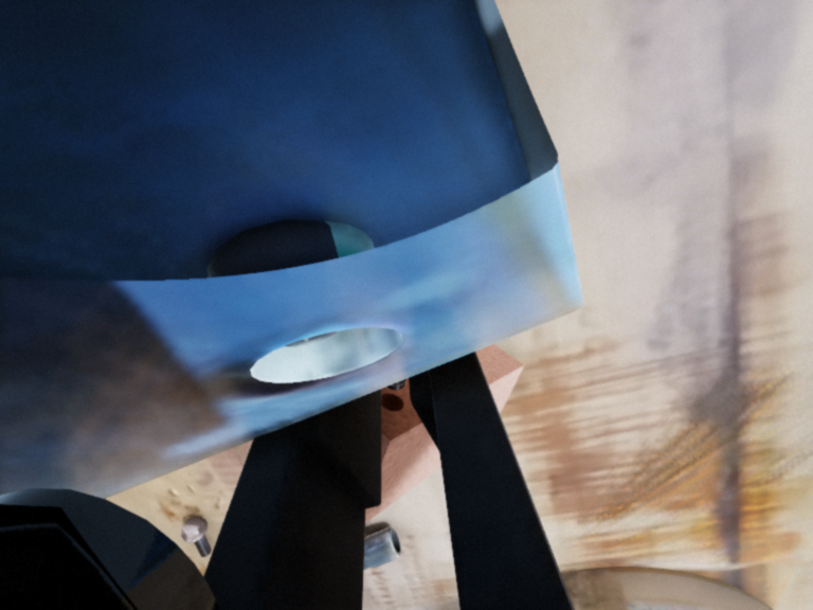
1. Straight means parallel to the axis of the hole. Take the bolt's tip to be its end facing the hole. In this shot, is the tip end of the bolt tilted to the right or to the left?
It's tilted to the right.
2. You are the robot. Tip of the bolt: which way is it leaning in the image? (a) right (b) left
a
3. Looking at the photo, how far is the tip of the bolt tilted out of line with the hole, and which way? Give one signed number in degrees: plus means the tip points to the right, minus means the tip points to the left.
11°
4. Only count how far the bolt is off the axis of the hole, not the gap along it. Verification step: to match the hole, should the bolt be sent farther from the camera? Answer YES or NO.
NO
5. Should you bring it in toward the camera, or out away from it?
In toward the camera
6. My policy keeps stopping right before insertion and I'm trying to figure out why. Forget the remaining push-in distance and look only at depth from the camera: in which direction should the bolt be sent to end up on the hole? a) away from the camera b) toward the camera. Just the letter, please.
b
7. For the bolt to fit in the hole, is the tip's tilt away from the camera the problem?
Yes
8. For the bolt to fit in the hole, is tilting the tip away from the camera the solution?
No
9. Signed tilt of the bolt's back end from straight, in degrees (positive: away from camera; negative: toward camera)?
-6°
